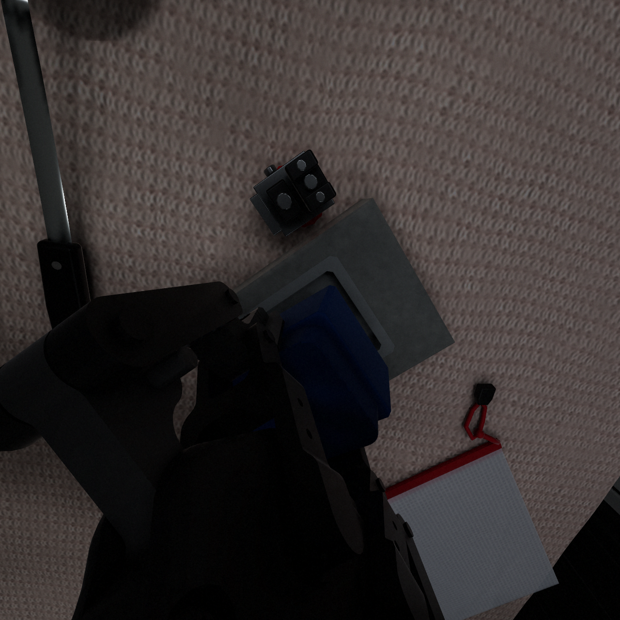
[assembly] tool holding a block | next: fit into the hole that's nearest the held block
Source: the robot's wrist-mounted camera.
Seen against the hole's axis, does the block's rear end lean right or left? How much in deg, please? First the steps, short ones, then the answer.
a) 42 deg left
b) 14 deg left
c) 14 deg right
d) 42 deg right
Leading end at (316, 350)
30 mm back along its center line: (305, 382)
If it were straight, that would be at (319, 379)
The difference has a component of 14.7 px left
At about 2.08 px/mm, that's 14.7 / 2.08 = 7.1 mm
Its rear end leans asin(7.1 / 30) = 14° that way, so its leading end points right
=> b
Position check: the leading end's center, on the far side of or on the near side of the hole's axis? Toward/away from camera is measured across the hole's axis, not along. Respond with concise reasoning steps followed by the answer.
Leading end at (316, 350), hole at (314, 337)
Gap along the axis ≈ 16.4 mm
Pushed straight in, it lands at (314, 339)
Its miss has a component of 1.6 px to the far side
Scale that way ≈ 1.47 px/mm
Offset = 1.6 / 1.47 = 1.1 mm
=> Far side
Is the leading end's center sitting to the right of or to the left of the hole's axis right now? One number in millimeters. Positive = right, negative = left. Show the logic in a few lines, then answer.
Leading end at (316, 350), hole at (314, 337)
Gap along the axis ≈ 16.4 mm
Pushed straight in, it lands at (314, 339)
Its miss has a component of 0.2 px left
Scale that way ≈ 1.61 px/mm
Offset = 0.2 / 1.61 = 0.1 mm
=> -0.1
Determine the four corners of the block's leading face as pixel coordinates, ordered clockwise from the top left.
(246, 332), (333, 282), (390, 370), (302, 407)
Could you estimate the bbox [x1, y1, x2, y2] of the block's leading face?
[246, 282, 390, 407]
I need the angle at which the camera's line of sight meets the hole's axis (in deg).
24
